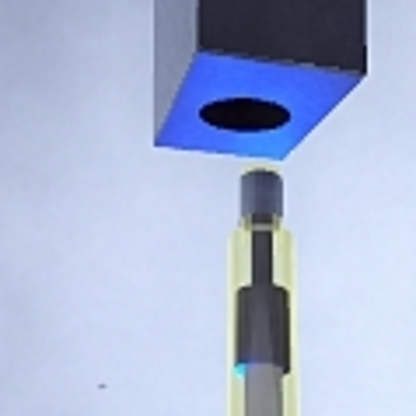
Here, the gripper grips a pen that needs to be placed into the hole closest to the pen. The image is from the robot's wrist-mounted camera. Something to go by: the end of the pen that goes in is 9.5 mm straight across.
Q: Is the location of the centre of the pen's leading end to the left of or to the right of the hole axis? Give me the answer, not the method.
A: right

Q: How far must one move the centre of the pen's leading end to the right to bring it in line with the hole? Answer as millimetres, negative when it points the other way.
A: -2

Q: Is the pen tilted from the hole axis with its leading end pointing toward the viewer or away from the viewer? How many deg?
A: 15° away

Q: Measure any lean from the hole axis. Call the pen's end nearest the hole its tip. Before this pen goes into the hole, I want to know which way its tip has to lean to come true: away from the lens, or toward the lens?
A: Toward the lens

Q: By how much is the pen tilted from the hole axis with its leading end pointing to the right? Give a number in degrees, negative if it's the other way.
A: 0

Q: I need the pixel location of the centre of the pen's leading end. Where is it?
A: (261, 172)

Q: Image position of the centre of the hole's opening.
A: (245, 115)

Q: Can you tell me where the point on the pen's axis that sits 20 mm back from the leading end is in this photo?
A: (262, 296)

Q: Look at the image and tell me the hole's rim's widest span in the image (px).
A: 93

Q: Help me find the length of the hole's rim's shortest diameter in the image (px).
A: 34

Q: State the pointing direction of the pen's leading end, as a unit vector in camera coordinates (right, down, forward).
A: [-0.05, -0.93, 0.36]

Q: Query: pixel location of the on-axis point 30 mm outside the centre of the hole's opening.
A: (245, 316)

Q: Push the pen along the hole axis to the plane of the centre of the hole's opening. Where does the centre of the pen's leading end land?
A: (260, 118)
